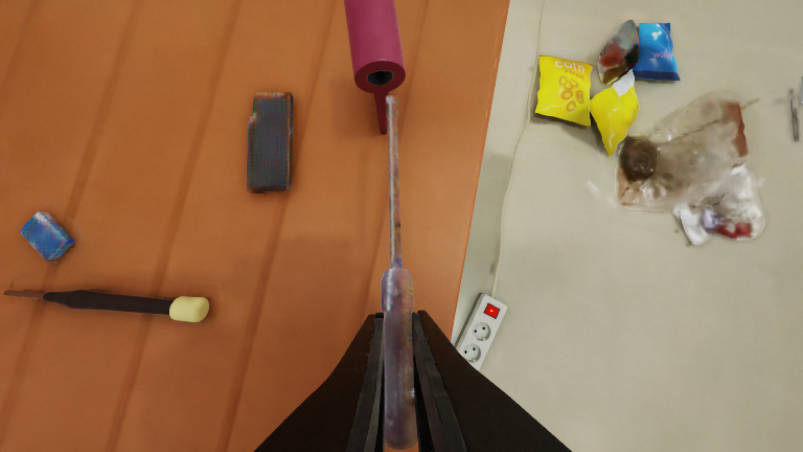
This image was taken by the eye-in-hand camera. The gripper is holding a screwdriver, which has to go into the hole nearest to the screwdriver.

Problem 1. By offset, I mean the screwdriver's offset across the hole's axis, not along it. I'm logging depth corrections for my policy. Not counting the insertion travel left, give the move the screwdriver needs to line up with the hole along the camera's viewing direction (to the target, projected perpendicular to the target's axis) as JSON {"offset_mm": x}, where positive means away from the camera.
{"offset_mm": -3.1}
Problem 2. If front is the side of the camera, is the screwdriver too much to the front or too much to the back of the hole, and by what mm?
Too much to the back, 3.1 mm.
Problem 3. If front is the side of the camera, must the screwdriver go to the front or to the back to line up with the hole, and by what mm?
To the front, 3.1 mm.
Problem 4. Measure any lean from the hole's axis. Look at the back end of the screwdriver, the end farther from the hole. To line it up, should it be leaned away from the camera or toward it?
Away
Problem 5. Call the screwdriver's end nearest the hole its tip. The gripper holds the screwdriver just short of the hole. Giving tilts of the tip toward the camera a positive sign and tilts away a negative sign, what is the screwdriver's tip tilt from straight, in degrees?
-9.4°
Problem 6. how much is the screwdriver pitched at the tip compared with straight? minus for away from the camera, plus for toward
-9.4°
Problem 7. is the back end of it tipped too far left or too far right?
left
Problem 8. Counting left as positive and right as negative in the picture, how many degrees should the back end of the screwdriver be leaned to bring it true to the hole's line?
-5.8°
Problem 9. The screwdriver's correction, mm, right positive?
-3.7 mm
